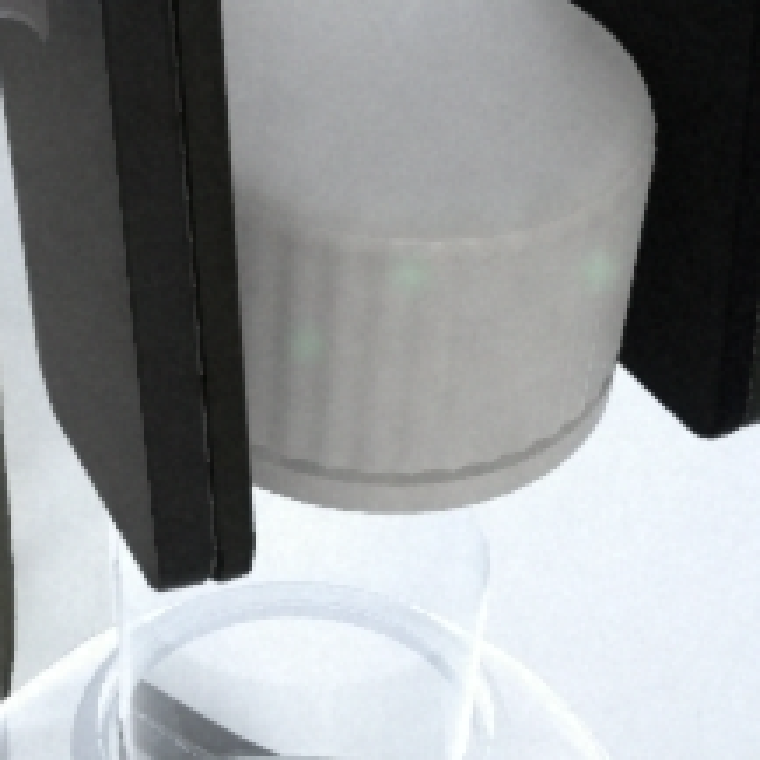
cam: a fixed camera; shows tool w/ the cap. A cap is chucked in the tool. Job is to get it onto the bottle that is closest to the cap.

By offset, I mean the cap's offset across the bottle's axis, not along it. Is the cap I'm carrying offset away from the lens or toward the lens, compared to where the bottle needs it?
It's offset away from the lens.
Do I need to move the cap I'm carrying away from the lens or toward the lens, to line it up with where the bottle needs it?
I need to move it toward the lens.
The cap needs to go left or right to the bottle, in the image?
Left
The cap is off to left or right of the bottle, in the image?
Right
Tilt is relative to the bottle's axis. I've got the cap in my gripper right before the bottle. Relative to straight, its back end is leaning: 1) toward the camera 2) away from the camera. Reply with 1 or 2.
1
